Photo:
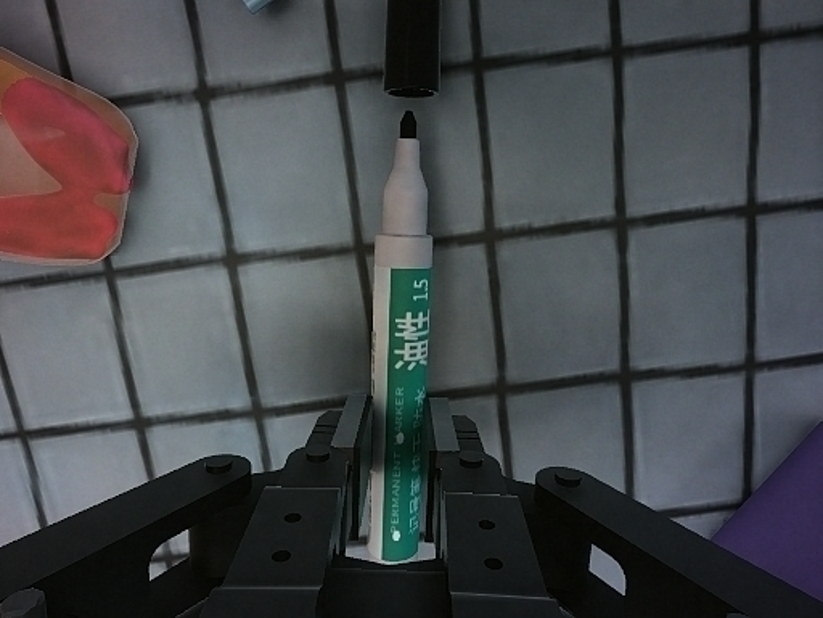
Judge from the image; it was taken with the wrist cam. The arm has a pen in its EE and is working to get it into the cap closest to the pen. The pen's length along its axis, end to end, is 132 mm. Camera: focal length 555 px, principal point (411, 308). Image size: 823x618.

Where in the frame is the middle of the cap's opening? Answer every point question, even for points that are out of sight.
(411, 93)
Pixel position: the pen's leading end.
(408, 110)
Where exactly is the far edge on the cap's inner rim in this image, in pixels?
(411, 97)
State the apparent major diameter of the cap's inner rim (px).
44
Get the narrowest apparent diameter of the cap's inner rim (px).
8
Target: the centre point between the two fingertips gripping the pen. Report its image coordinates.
(396, 439)
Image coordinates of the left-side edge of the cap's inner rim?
(388, 92)
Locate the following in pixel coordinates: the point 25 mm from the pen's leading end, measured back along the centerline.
(405, 210)
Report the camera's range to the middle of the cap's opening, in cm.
15.8 cm
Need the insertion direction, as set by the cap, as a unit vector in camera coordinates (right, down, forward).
[0.03, -0.98, -0.20]
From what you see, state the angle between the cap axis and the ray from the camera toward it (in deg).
80
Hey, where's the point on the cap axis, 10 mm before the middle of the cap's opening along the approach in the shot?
(410, 132)
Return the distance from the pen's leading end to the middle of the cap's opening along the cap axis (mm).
5.5
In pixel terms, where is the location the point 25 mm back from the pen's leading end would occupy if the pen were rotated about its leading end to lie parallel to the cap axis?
(406, 210)
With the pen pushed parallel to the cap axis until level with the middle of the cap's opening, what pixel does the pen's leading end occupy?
(409, 87)
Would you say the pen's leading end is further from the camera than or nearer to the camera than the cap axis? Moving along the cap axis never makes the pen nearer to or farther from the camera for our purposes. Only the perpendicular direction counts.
nearer
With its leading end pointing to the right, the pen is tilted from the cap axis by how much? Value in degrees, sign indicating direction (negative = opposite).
1
